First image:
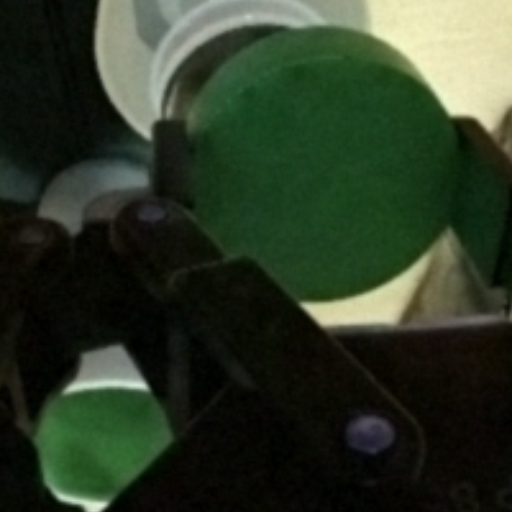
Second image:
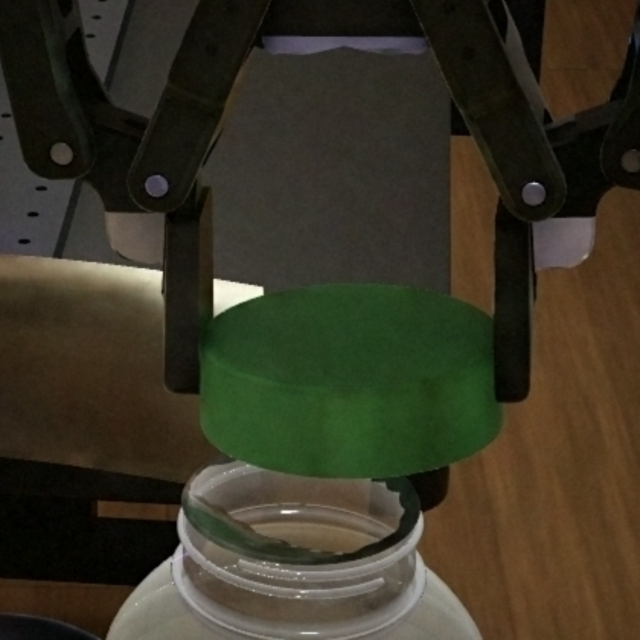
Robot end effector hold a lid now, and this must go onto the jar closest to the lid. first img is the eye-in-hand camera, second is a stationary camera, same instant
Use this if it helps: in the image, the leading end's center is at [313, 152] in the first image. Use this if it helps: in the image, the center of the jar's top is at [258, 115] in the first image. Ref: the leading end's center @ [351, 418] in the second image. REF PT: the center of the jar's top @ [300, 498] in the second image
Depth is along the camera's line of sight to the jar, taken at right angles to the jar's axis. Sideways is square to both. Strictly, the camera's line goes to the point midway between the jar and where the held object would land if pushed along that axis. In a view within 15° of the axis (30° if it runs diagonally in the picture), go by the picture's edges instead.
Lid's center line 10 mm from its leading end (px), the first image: [321, 173]
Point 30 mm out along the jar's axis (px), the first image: [280, 187]
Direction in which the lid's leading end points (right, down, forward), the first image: [0.00, -0.42, 0.91]
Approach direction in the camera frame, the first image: [-0.06, -0.52, 0.85]
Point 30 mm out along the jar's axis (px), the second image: [304, 367]
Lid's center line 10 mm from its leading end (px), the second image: [351, 371]
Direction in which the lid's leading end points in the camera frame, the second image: [0.04, 0.94, 0.34]
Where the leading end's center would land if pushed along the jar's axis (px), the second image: [348, 499]
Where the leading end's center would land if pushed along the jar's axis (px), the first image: [297, 110]
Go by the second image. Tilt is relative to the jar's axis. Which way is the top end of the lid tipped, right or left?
It's tipped left.
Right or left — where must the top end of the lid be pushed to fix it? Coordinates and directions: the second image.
It must be pushed to the right.
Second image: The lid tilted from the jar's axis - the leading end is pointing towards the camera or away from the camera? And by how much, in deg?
7° towards
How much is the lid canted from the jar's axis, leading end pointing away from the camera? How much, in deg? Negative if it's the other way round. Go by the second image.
-7
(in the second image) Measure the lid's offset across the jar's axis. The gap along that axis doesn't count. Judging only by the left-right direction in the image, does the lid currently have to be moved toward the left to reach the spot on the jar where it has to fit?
Yes
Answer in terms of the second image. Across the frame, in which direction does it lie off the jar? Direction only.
right
